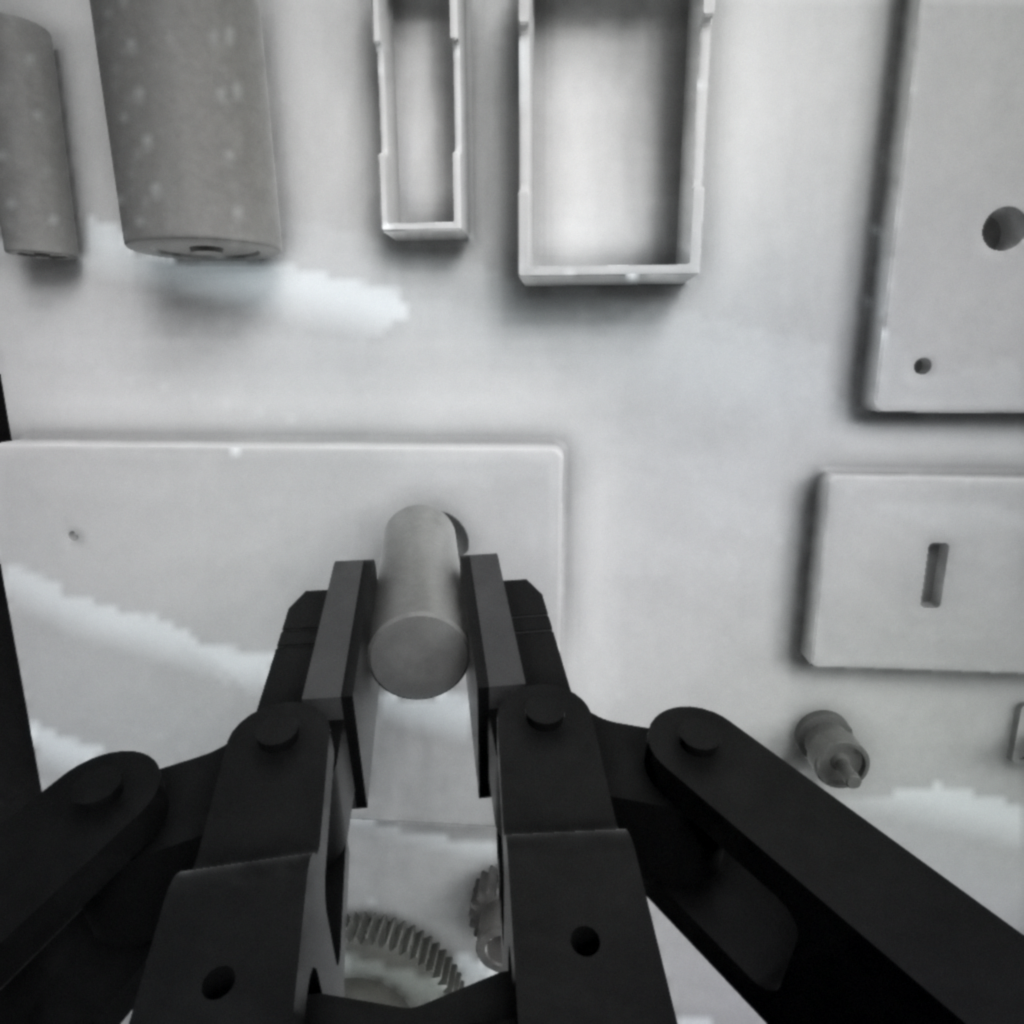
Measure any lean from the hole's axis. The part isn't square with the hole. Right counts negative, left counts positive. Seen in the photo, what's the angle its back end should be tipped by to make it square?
12°
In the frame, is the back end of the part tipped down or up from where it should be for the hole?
down
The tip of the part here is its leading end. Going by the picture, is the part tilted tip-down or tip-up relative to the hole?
tip-up
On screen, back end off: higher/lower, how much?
Lower, 7°
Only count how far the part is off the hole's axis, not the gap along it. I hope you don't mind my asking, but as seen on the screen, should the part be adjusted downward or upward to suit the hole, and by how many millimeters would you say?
Downward, 6 mm
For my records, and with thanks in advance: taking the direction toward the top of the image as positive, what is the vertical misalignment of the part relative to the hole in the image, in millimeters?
+6 mm
